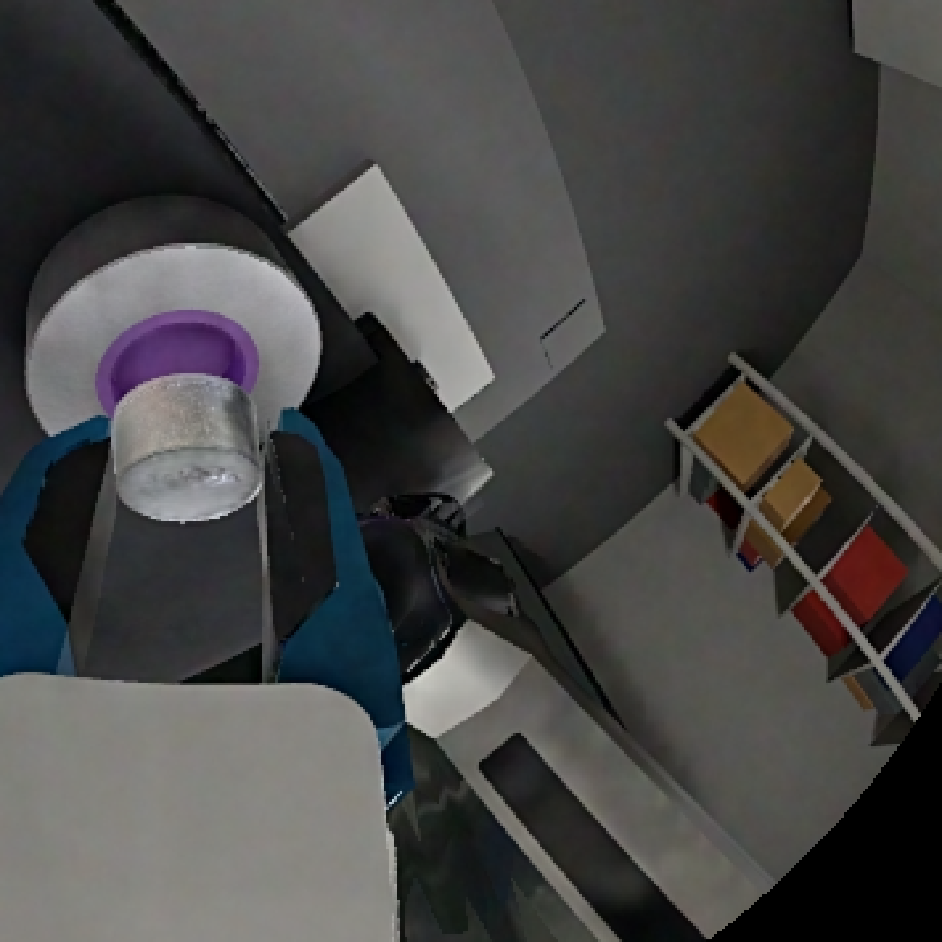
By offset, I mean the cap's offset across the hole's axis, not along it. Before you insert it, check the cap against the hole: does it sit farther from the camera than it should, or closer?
Closer

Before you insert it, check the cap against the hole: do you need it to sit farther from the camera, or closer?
Farther

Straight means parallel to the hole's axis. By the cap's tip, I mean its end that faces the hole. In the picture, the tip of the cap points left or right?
right

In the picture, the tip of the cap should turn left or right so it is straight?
left

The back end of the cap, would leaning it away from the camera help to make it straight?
No

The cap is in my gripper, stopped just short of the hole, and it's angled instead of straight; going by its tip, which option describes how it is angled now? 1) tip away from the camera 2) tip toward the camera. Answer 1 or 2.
2

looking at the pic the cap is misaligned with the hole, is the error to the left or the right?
to the left

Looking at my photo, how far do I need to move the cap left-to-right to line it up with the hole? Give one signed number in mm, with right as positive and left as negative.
+1.7 mm

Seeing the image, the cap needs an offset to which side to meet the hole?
The right
